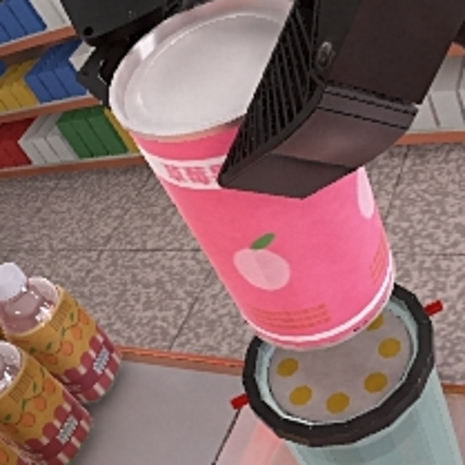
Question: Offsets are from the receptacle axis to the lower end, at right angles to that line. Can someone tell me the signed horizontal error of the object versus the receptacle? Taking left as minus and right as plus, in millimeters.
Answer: +5.1 mm

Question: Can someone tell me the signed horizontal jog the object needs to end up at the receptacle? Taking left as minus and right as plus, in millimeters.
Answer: -5.1 mm

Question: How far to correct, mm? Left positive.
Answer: 5.1 mm

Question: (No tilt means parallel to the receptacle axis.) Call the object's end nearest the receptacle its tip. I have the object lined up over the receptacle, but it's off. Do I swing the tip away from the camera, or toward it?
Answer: Toward the camera.

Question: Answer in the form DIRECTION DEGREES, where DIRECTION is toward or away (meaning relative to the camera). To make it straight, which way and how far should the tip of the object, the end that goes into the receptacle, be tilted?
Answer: toward 8

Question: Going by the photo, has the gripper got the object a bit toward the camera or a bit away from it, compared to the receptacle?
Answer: A bit away from the camera, 10.2 mm.

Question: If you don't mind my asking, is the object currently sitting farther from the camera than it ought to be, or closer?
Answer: farther
